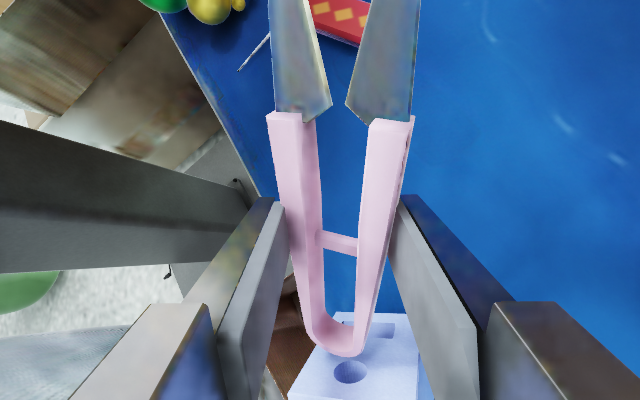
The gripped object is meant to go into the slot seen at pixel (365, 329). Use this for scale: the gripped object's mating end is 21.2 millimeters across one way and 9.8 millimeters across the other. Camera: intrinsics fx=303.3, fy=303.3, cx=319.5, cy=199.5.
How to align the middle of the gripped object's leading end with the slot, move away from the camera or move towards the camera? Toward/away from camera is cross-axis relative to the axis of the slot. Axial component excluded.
Away

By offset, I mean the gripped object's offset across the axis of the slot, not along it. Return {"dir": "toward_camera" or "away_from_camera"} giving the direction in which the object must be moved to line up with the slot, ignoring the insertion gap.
{"dir": "away_from_camera"}

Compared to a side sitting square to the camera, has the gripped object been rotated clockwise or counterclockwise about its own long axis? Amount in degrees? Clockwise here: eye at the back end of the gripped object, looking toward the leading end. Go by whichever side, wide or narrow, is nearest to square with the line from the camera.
20° clockwise

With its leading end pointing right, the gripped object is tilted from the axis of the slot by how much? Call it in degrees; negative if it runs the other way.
-6

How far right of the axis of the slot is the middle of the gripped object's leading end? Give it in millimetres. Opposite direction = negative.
-10.6

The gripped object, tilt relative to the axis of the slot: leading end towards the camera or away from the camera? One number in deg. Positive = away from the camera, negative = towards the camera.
28

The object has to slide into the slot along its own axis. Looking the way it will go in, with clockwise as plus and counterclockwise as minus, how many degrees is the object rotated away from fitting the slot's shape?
+5°

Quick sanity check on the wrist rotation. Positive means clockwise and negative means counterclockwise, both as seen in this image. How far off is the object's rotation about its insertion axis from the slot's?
5°

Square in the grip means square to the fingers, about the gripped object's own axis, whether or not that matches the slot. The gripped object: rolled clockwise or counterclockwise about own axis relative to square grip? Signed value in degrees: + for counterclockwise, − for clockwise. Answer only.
-22
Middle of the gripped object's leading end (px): [338, 341]
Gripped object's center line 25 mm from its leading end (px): [338, 291]
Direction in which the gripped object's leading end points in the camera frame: [0.03, 0.83, 0.56]
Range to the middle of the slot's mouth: 13.1 cm
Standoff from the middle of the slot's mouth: 7.0 mm
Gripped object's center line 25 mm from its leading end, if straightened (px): [327, 269]
